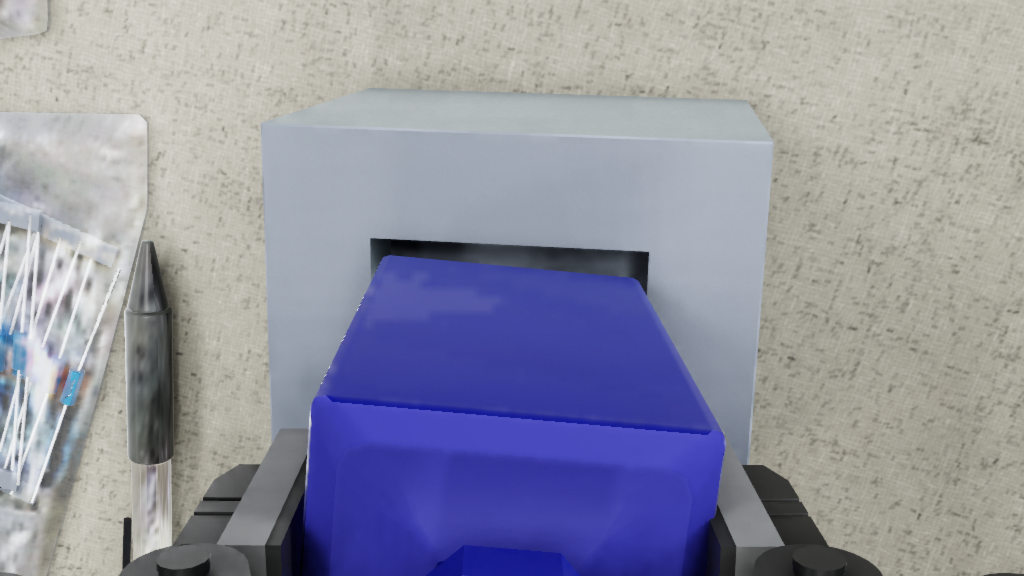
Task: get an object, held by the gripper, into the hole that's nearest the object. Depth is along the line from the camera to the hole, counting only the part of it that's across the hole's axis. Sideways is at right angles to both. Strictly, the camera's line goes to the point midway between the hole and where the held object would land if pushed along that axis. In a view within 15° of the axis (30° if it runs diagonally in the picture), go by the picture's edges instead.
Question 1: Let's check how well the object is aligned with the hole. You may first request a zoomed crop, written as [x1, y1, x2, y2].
[210, 36, 750, 576]
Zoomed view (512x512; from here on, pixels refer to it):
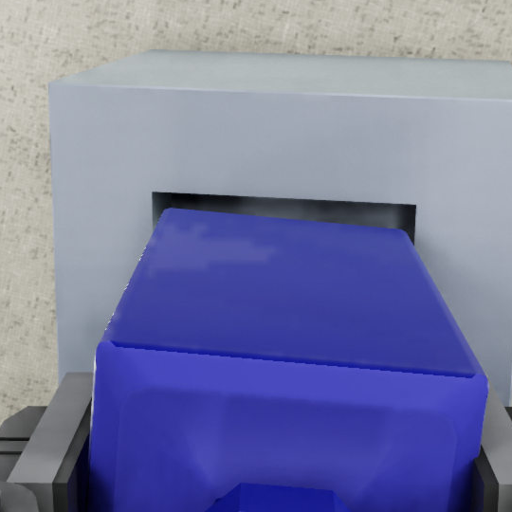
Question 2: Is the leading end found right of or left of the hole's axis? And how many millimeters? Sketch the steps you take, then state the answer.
Leading end at (274, 334), hole at (279, 324)
Gap along the axis ≈ 6.3 mm
Pushed straight in, it lands at (278, 324)
Its miss has a component of 1.1 px left
Scale that way ≈ 5.27 px/mm
Offset = 1.1 / 5.27 = 0.2 mm
Answer: 0.2 mm left
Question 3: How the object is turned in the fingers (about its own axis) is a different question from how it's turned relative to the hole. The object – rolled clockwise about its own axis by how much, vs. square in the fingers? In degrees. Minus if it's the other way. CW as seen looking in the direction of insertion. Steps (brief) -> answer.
Across its leading end, its midline runs from (153, 324) to (393, 345)
Square in the fingers, that would run from (153, 335) to (394, 334)
So it's rolled about 5° clockwise
Answer: 5
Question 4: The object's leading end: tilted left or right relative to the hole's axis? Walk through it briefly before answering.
Leading end at (274, 334)
50 mm back along its center line: (275, 444)
If it were straight, that would be at (223, 452)
The difference has a component of 44.0 px right
At about 7.14 px/mm, that's 44.0 / 7.14 = 6.2 mm
Its rear end leans asin(6.2 / 50) = 7° that way, so its leading end points left
Answer: Left
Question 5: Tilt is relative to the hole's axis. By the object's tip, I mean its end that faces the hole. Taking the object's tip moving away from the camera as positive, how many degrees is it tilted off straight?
5°
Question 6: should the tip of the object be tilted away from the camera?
no
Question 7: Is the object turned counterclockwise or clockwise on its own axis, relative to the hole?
Clockwise
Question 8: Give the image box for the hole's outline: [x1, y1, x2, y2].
[150, 190, 417, 454]
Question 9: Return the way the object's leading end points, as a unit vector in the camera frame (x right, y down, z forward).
[-0.01, -0.22, 0.98]
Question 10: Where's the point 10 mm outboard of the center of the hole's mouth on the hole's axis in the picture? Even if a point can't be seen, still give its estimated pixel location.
(272, 342)
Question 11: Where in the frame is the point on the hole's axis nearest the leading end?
(275, 335)
